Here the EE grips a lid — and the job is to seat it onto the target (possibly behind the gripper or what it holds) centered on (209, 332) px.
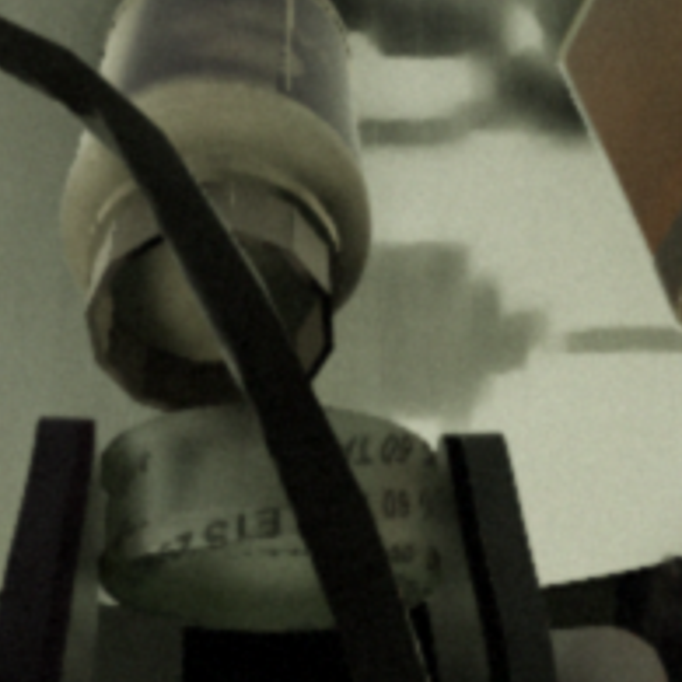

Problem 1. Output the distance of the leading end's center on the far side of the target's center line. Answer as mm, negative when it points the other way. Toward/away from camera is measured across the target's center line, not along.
0.3

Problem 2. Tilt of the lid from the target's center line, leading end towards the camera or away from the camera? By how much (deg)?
towards, 22.6°

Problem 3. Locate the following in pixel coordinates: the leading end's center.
(268, 471)

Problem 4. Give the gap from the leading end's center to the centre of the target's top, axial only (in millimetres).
25.3 mm

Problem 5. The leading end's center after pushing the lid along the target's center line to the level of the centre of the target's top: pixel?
(268, 335)

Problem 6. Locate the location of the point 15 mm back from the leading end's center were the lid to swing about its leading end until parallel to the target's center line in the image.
(270, 569)
